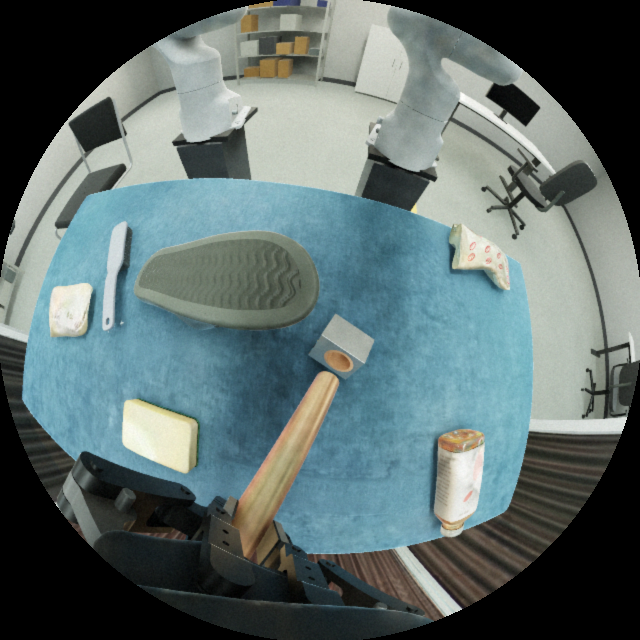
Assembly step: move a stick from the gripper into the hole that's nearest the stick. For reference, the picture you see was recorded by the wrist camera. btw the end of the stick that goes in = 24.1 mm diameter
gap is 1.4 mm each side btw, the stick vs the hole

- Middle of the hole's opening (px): (338, 361)
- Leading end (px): (327, 380)
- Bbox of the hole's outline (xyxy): [326, 352, 350, 369]
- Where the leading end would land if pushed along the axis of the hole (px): (339, 359)
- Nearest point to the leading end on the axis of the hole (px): (326, 382)
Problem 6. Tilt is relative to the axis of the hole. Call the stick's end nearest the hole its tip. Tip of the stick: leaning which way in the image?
Left
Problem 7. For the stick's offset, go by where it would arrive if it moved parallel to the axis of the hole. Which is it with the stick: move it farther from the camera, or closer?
Move it farther from the camera, 4.6 mm.
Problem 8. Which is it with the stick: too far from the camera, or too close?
Too close to the camera, 4.6 mm.
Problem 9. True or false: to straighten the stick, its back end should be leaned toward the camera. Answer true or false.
false
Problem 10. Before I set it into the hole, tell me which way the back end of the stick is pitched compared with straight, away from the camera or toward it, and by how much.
Toward the camera by 12°
